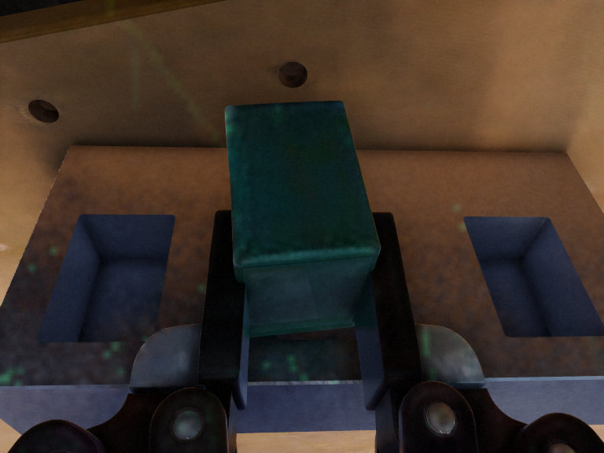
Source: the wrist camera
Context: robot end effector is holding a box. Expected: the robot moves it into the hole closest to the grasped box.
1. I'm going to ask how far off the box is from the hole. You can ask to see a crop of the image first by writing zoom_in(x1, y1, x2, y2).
zoom_in(110, 0, 480, 370)
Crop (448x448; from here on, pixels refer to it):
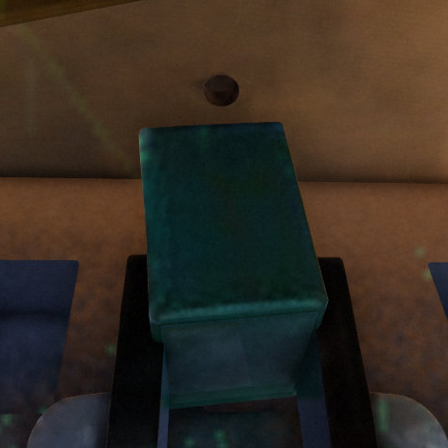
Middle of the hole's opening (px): [263, 328]
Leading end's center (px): [219, 319]
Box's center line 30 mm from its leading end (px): [222, 235]
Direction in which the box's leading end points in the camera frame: [-0.04, 0.57, 0.82]
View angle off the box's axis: 30.3°
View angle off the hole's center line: 35.4°
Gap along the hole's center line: 5.5 mm
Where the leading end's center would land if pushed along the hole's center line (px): [218, 333]

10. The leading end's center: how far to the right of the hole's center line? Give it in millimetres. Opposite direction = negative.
-10.2

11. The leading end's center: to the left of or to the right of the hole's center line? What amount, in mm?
Left, 10.2 mm

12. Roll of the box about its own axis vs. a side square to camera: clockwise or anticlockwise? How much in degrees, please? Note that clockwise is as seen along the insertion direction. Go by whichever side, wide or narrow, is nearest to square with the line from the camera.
Anticlockwise, 8.6°

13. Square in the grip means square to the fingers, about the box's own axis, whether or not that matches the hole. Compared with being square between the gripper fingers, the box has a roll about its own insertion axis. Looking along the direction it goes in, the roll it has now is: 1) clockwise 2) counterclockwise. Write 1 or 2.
2

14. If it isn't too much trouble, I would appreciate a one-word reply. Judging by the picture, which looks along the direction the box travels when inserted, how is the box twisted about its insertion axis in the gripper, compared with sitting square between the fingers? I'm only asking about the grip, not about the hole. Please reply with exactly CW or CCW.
CCW

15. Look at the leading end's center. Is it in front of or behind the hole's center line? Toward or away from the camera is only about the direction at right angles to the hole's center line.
In front

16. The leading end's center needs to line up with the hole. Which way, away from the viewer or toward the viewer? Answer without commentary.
Away

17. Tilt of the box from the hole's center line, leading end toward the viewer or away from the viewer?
Away

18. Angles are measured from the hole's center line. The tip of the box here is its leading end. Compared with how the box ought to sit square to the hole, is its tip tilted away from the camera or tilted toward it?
Away from the camera

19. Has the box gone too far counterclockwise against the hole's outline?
Yes

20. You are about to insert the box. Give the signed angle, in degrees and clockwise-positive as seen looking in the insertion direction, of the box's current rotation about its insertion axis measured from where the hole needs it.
-5.3°
